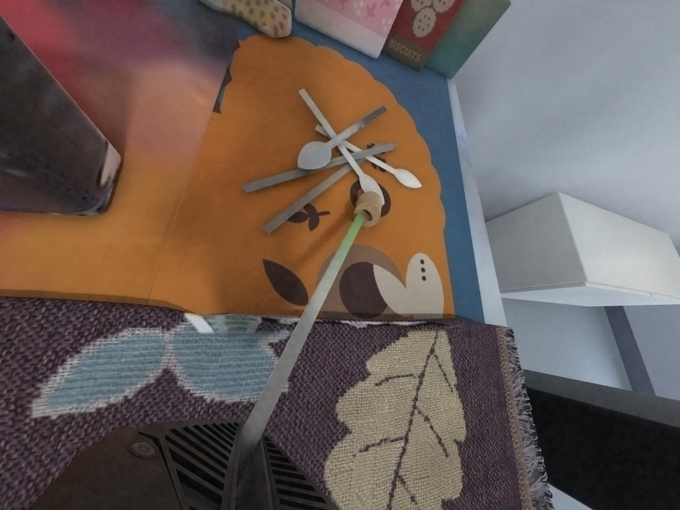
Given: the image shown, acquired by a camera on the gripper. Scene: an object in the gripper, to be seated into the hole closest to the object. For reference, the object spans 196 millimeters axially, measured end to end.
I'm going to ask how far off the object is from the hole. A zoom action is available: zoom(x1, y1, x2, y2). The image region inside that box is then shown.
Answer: zoom(330, 160, 430, 260)
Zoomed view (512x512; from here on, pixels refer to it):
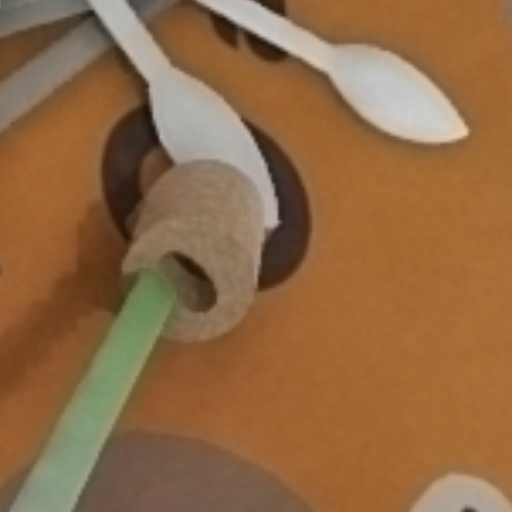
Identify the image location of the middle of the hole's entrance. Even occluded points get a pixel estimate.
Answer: (187, 282)
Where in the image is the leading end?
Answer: (160, 281)
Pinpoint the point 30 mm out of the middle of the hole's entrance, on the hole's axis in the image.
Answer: (167, 359)
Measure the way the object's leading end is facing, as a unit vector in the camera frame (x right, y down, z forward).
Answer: [0.33, -0.64, 0.70]
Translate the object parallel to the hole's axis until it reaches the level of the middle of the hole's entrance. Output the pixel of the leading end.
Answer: (161, 278)
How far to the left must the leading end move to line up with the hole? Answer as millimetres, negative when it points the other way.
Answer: -4.9
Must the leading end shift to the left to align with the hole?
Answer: No
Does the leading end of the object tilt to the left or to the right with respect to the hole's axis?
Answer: Right
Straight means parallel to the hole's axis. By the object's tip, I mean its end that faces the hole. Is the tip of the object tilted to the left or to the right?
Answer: The tip is tilted to the right.
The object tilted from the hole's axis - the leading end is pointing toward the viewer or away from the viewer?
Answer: Toward
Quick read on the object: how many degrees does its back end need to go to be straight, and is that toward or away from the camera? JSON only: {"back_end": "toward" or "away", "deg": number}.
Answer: {"back_end": "toward", "deg": 6}
